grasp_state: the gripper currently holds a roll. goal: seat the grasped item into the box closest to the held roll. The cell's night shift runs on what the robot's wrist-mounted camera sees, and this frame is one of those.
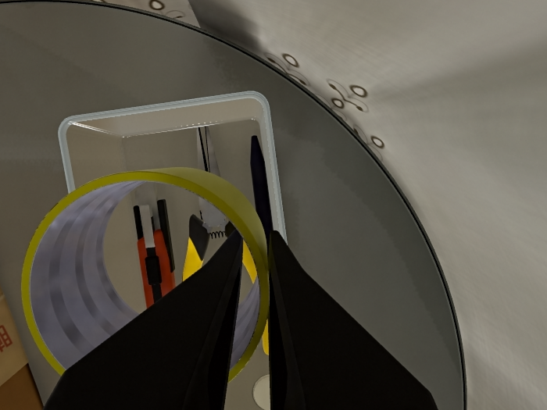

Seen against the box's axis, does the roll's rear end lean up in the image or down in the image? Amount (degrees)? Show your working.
Leading end at (181, 252)
30 mm back along its center line: (160, 276)
If it were straight, that would be at (160, 275)
The difference has a component of 1.4 px down in the image
At about 2.49 px/mm, that's 1.4 / 2.49 = 0.6 mm
Its rear end leans asin(0.6 / 30) = 1° that way, so its leading end points up in the image
So: down, 1°
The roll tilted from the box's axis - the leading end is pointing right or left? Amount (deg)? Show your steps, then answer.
Leading end at (181, 252)
30 mm back along its center line: (160, 276)
If it were straight, that would be at (160, 275)
The difference has a component of 0.0 px left
At about 2.54 px/mm, that's 0.0 / 2.54 = 0.0 mm
Its rear end leans asin(0.0 / 30) = 0° that way
So: 0°
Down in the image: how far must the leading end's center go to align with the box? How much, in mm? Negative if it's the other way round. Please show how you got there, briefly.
Leading end at (181, 252), box at (185, 273)
Gap along the axis ≈ 2.6 mm
Pushed straight in, it lands at (183, 251)
Its miss has a component of 22.0 px up in the image
Scale that way ≈ 1.94 px/mm
Offset = 22.0 / 1.94 = 11.3 mm
So: +11.3
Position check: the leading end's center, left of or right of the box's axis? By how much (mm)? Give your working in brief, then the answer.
Leading end at (181, 252), box at (185, 273)
Gap along the axis ≈ 2.6 mm
Pushed straight in, it lands at (183, 251)
Its miss has a component of 2.0 px left
Scale that way ≈ 1.98 px/mm
Offset = 2.0 / 1.98 = 1.0 mm
So: left, 1.0 mm
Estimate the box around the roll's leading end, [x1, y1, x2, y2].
[96, 167, 266, 333]
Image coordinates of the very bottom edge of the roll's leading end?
(183, 333)
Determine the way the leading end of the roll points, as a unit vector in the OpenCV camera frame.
[0.01, -0.09, 1.00]
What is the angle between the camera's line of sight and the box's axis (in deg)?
25°
